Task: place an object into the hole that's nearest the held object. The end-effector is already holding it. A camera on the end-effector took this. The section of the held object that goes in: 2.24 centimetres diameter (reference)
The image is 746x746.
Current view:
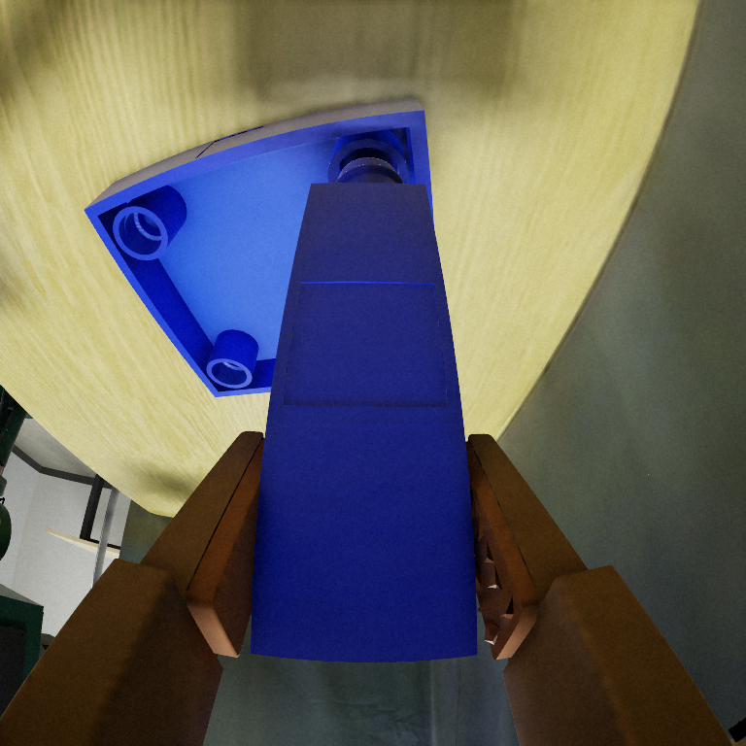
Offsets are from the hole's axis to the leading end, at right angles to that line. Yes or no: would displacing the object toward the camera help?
No
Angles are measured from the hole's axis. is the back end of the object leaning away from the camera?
yes
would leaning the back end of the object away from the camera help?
no
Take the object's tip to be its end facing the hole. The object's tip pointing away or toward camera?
toward
